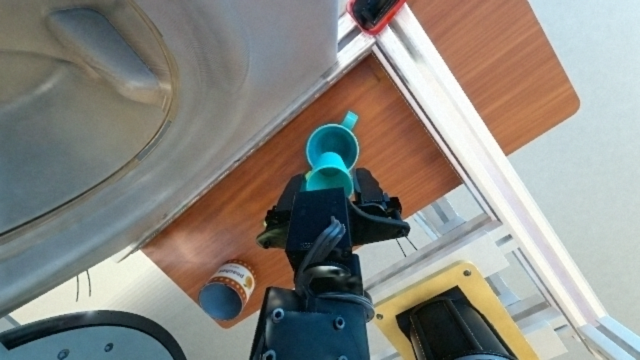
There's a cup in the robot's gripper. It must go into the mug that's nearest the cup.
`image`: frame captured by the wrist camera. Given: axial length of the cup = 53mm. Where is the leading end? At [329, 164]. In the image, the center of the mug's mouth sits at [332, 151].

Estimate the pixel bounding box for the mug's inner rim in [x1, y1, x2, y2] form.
[307, 126, 356, 175]
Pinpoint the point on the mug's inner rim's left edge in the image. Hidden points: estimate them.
[307, 151]
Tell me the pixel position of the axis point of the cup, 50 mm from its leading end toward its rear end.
[329, 186]
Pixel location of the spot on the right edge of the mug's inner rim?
[356, 151]
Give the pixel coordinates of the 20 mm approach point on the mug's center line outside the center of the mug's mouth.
[331, 153]
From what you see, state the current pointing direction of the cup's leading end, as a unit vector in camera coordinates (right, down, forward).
[0.04, -0.44, 0.90]
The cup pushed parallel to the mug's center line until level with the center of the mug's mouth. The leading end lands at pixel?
[329, 163]
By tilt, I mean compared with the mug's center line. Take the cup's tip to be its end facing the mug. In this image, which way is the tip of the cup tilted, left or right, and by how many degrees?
Left, 2 degrees
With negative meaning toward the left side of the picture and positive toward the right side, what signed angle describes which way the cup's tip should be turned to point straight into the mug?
+2°
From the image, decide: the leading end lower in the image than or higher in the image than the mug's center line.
lower
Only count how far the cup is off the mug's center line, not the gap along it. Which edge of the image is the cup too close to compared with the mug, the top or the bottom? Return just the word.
bottom
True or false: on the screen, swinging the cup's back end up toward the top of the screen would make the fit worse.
False
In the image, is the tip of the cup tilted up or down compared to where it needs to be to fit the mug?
up
